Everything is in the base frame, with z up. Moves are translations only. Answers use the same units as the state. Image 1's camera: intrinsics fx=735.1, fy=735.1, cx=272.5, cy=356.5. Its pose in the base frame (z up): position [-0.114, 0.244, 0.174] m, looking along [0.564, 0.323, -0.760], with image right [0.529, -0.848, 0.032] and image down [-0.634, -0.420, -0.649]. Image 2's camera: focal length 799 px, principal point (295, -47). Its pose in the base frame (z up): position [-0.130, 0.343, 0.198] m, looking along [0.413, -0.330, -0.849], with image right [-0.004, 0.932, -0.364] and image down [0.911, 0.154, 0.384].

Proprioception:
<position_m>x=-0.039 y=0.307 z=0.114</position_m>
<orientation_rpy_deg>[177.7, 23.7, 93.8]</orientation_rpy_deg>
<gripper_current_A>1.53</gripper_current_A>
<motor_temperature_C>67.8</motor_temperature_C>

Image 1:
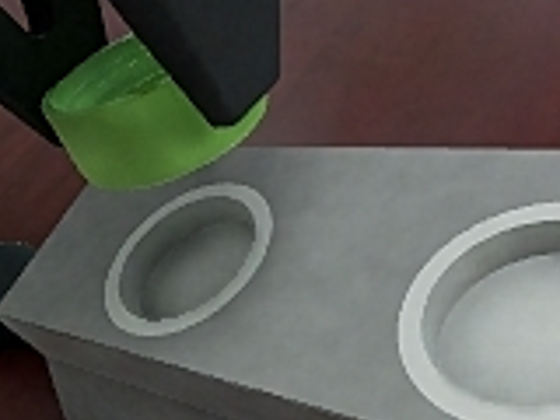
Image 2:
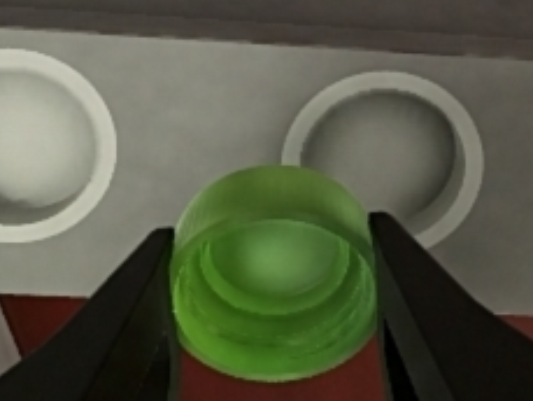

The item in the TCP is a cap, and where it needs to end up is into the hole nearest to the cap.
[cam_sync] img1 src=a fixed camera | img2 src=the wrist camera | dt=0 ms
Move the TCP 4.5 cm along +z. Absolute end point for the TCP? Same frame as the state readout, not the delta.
x=-0.039 y=0.307 z=0.159

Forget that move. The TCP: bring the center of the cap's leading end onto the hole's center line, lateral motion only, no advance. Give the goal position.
x=-0.039 y=0.327 z=0.105
